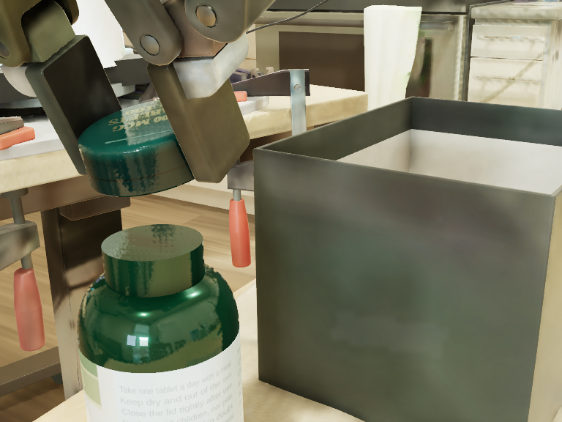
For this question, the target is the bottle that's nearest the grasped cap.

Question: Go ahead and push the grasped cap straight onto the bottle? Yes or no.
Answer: No. Swing the grasped cap's top 11.5° right and 6.5° away from the camera, pivoting on its leading end. Shift the grasped cap 0.0032 m left and 0.0016 m toward the camera. Then push it straight on.
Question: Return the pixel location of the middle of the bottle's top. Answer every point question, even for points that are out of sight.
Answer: (152, 241)
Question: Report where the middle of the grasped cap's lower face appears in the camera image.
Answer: (157, 165)
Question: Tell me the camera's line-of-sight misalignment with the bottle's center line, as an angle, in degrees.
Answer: 69.0°
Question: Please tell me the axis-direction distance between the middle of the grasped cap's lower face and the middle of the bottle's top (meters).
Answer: 0.0230 m
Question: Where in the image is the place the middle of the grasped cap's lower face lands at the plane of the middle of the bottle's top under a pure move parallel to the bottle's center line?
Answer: (163, 238)
